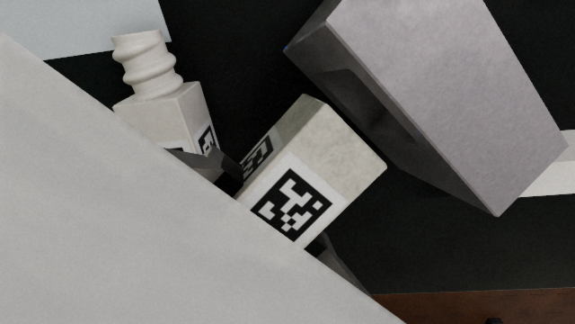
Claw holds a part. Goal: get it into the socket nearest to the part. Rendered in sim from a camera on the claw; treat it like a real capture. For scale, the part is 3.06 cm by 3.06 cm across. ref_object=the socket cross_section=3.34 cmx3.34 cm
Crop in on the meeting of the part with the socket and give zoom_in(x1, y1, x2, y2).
zoom_in(210, 20, 480, 290)
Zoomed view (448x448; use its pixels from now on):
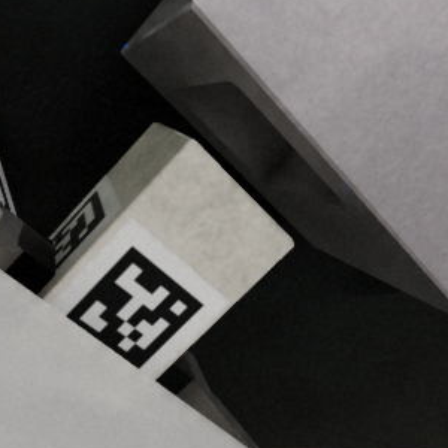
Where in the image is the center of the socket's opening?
(250, 143)
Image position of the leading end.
(219, 176)
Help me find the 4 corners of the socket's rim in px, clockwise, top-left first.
(170, 89), (232, 80), (350, 210), (261, 181)
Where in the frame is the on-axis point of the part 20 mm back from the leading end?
(154, 244)
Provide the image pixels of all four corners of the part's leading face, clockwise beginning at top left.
(154, 119), (193, 137), (298, 244), (236, 201)
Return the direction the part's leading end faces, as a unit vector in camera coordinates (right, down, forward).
[0.68, -0.72, -0.16]
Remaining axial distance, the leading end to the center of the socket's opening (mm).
9.1 mm
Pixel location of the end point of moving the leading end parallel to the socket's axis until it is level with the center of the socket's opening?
(248, 142)
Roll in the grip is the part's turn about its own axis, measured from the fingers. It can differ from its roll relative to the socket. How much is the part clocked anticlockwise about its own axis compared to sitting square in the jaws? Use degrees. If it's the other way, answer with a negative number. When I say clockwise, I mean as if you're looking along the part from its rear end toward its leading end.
-1
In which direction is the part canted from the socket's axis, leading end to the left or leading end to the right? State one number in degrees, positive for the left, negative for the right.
-3
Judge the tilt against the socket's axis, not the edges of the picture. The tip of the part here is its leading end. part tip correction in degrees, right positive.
-3
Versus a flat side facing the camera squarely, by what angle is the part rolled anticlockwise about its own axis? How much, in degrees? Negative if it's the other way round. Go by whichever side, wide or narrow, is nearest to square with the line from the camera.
-24
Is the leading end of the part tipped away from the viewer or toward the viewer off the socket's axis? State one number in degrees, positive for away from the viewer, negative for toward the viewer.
-4
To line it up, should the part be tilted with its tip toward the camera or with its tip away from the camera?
Tilt it 4° with its tip away from the camera.
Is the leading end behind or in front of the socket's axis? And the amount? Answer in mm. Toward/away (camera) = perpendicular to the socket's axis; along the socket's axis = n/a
0.5 mm behind
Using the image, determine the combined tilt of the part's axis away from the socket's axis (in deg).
5
